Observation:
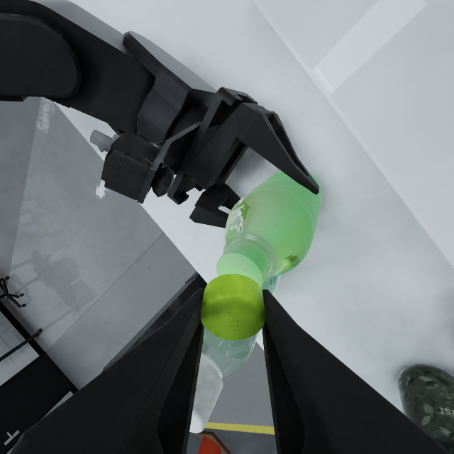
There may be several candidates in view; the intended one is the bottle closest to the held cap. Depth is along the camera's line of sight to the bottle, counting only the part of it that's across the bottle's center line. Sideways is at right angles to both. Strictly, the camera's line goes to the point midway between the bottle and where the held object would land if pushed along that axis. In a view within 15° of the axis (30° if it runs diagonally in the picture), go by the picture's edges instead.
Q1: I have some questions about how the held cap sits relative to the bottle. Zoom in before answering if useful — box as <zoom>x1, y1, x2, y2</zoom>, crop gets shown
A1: <zoom>160, 230, 290, 360</zoom>
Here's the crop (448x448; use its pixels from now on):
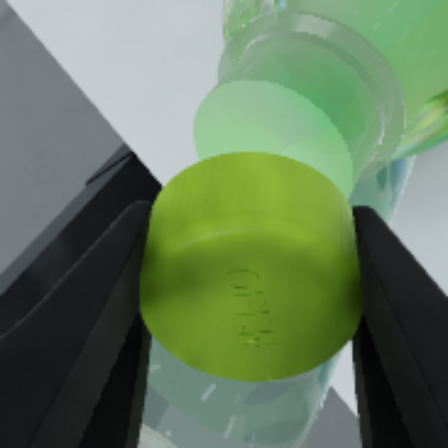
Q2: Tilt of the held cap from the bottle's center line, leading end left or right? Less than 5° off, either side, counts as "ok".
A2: Left
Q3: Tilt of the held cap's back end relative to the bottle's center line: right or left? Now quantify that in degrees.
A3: 21° right
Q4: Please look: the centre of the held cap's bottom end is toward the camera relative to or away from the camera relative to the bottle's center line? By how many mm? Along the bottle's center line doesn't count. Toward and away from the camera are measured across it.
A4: 9 mm away
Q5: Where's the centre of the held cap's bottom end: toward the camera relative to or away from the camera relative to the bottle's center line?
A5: Away
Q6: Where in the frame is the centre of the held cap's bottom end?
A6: [251, 233]
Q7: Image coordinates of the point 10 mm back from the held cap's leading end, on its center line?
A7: [250, 289]
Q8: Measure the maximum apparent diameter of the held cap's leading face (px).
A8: 206
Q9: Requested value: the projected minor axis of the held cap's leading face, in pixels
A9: 153
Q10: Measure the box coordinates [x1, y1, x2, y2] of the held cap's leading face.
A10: [149, 152, 355, 306]
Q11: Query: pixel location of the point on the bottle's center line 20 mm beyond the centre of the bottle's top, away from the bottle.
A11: [207, 247]
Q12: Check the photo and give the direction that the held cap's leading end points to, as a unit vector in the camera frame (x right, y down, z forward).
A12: [0.05, -0.44, 0.89]
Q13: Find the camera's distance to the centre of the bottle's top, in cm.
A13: 11.0 cm
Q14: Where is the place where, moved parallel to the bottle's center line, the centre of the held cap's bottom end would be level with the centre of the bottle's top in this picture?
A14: [267, 207]
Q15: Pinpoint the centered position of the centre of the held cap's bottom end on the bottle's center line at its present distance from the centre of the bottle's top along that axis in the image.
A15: [252, 180]
